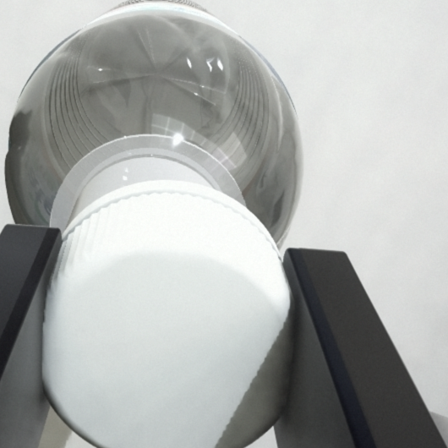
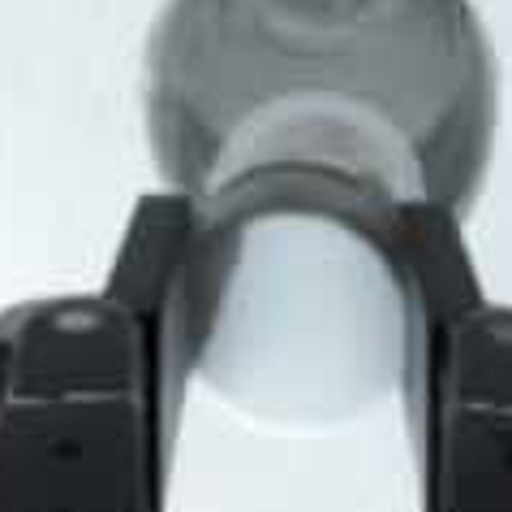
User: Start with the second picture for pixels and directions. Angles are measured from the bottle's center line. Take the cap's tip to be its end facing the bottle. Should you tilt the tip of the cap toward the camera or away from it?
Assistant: toward

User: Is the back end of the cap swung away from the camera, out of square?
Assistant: No

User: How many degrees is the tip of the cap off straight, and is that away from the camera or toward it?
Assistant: 3°, away from the camera

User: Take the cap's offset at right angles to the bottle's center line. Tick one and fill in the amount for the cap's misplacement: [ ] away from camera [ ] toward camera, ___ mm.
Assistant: Away from camera, 0.8 mm

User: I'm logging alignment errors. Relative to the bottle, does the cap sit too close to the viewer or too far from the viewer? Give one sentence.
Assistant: It sits too far from the viewer.

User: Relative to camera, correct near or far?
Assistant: Near

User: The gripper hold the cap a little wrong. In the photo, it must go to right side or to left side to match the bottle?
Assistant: Right side

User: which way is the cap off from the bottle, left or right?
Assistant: left

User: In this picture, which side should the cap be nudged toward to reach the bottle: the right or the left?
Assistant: It should be nudged toward the right.
